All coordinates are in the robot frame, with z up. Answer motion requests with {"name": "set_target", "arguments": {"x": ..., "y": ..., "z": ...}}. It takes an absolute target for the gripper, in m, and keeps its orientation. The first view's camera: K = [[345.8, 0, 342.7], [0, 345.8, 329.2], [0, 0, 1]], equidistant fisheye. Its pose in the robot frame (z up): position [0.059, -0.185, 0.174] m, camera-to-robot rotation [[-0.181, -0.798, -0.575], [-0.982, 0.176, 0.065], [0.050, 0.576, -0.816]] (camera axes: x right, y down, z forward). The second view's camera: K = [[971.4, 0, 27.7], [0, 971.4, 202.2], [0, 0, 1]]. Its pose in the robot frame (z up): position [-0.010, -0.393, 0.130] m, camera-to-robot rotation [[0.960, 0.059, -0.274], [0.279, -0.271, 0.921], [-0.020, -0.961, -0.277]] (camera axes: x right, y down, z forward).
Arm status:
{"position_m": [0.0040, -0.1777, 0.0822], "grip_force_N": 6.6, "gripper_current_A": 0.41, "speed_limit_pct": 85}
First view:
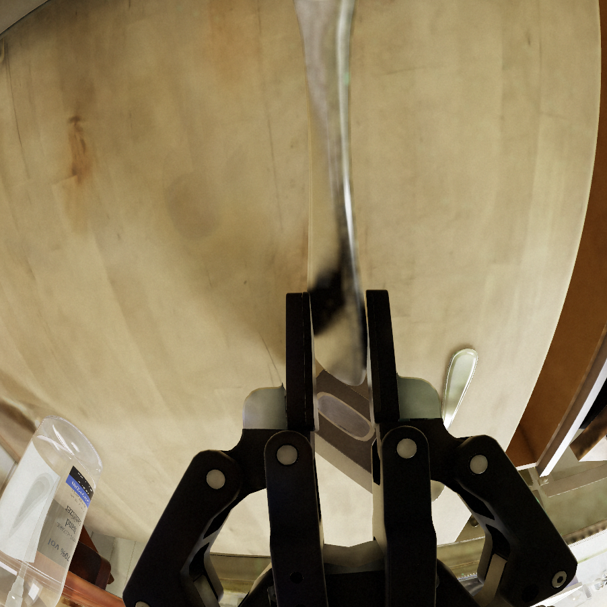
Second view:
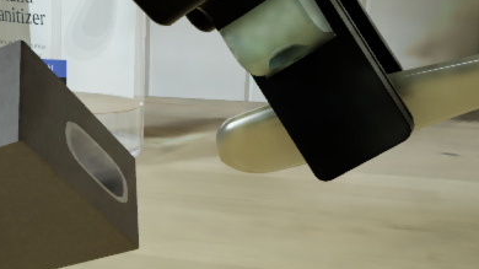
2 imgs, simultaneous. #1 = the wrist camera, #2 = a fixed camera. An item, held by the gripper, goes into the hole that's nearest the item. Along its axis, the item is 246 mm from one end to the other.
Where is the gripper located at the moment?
[0.0040, -0.1777, 0.0822]
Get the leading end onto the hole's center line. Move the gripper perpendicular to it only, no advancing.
{"name": "set_target", "arguments": {"x": 0.0020, "y": -0.1775, "z": 0.0876}}
